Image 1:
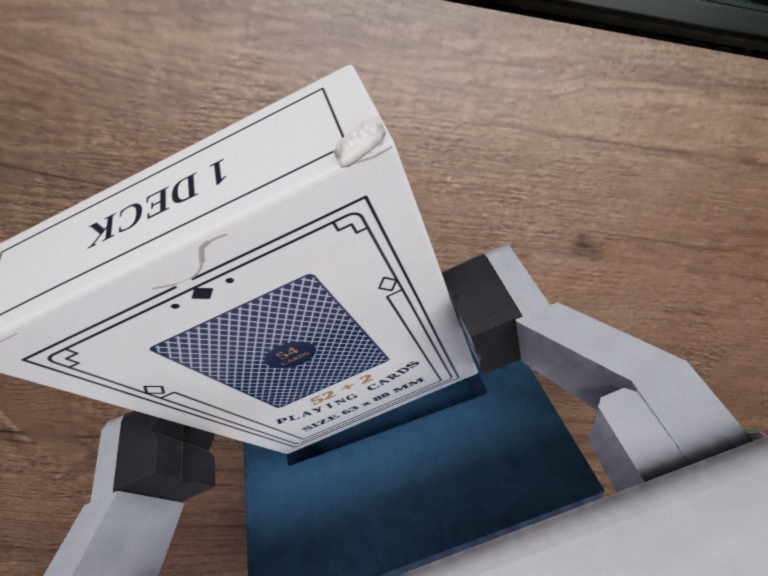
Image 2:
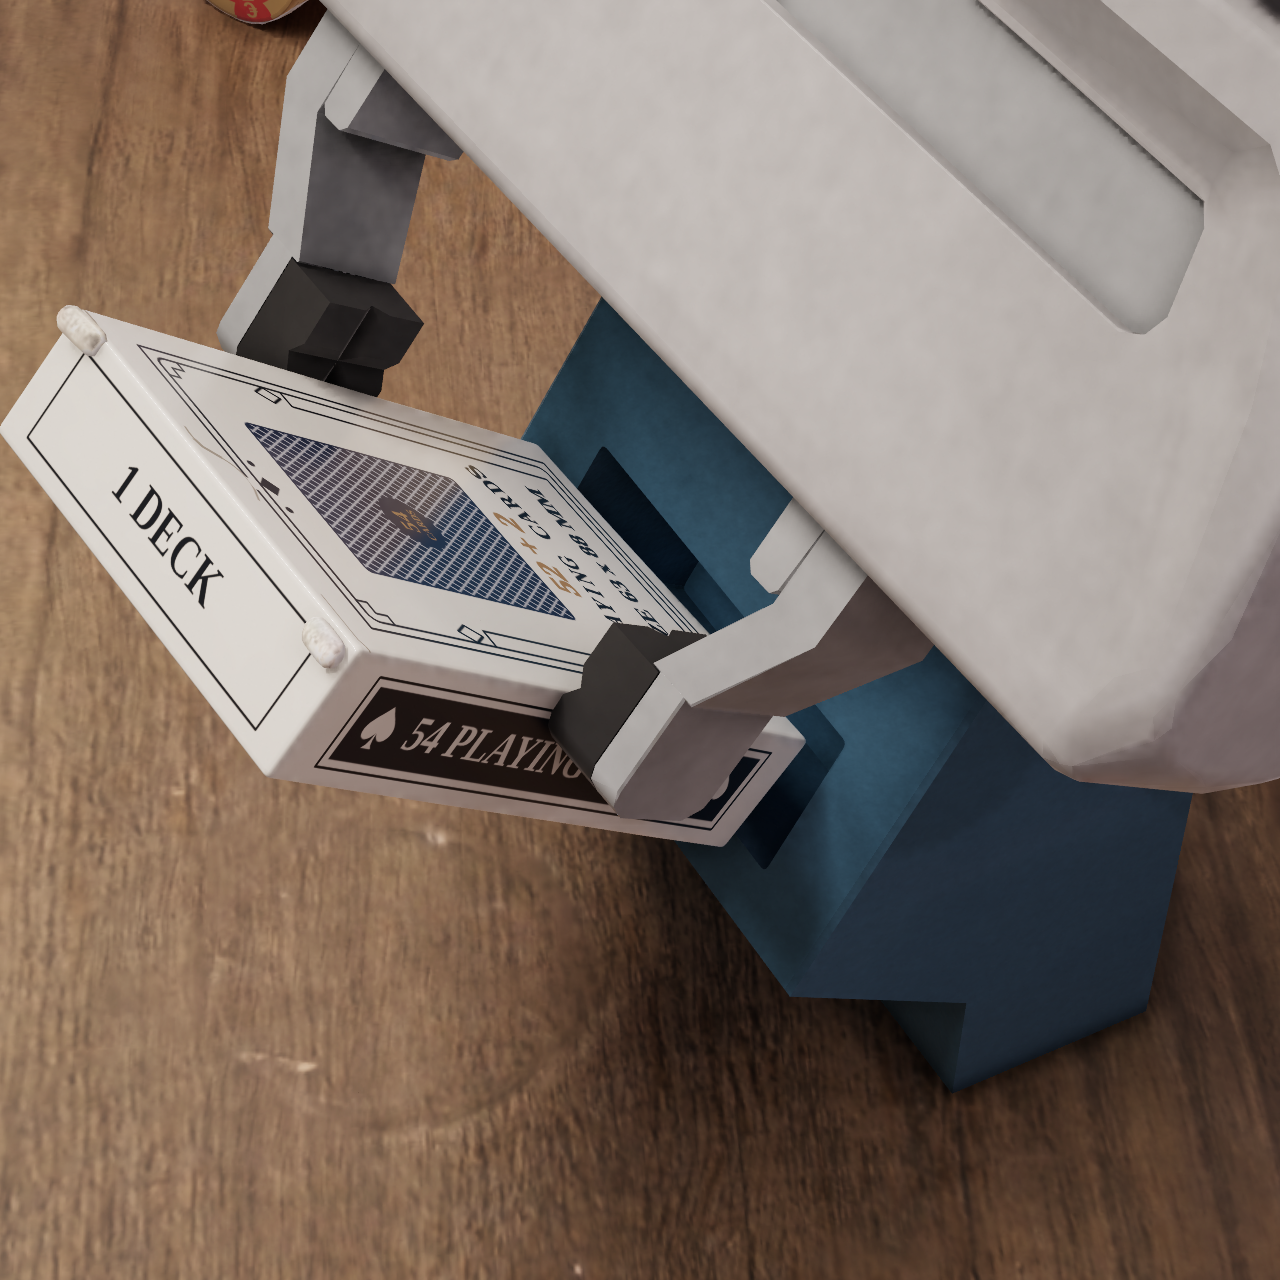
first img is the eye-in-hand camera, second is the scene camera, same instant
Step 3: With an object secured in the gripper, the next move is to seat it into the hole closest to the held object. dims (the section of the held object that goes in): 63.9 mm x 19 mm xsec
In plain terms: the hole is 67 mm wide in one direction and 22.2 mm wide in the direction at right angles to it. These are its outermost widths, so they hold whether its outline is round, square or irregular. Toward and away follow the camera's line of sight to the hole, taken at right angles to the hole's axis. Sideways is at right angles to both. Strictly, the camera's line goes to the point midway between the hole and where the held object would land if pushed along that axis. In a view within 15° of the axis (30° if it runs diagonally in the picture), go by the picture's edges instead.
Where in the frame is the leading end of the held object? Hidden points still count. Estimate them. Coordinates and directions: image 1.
[371, 386]
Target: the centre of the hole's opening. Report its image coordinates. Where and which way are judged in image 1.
[379, 399]
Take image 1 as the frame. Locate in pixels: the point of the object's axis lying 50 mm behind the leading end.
[295, 322]
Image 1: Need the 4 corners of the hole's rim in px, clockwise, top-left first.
[281, 404], [461, 338], [488, 393], [287, 466]
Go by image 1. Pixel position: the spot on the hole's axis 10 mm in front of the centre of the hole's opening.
[372, 385]
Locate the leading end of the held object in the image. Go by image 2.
[629, 640]
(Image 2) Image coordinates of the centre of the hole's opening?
[681, 650]
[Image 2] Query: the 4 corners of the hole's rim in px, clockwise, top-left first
[603, 443], [847, 743], [764, 871], [531, 566]
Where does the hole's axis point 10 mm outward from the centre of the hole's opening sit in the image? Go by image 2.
[627, 643]
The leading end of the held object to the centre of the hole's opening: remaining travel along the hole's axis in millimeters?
10 mm
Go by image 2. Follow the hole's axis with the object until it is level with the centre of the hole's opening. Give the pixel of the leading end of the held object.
[684, 647]
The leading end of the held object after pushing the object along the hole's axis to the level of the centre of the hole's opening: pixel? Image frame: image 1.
[379, 401]
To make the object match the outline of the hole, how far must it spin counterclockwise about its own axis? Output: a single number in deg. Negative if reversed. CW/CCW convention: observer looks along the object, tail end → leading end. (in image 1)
0
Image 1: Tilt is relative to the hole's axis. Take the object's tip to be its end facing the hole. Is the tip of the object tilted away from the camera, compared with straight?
Yes
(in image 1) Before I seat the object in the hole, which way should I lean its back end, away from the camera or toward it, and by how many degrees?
Away from the camera, by 8 degrees.
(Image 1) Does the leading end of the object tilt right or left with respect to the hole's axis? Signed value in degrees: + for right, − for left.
+9
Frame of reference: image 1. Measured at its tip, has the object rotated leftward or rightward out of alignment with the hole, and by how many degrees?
Rightward, 9°
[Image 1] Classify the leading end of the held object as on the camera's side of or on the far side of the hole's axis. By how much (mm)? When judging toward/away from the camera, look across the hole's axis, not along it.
camera's side, 1 mm
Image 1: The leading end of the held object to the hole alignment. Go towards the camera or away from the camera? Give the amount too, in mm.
away, 1 mm
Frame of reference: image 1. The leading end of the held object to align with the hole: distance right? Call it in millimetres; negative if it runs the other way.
0
